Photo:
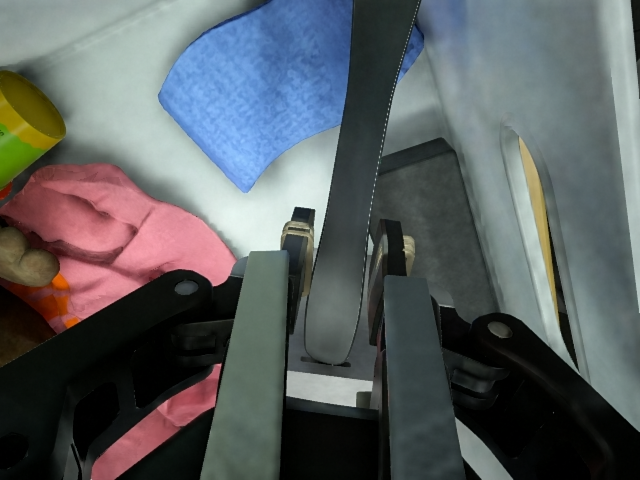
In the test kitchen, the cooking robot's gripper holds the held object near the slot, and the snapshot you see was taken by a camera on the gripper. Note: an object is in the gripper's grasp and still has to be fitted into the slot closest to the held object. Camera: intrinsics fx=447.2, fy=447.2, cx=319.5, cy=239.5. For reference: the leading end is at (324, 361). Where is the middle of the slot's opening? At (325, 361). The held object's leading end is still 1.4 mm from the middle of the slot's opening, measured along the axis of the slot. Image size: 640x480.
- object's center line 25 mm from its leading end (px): (333, 310)
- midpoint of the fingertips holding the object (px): (345, 240)
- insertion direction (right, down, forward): [-0.12, 0.89, 0.45]
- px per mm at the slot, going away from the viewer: 1.7
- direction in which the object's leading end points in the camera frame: [-0.12, 0.88, 0.46]
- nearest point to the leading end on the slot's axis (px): (325, 359)
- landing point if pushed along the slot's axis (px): (323, 364)
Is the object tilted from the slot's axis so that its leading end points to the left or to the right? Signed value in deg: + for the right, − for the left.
0
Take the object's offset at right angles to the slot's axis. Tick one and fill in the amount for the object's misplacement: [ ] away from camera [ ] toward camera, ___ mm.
Toward camera, 2 mm
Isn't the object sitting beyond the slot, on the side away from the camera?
No
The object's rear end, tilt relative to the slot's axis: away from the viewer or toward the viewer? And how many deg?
toward, 1°
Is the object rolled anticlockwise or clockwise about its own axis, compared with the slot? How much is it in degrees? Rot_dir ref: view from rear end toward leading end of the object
clockwise, 12°
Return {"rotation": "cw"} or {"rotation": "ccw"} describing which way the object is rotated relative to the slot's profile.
{"rotation": "cw"}
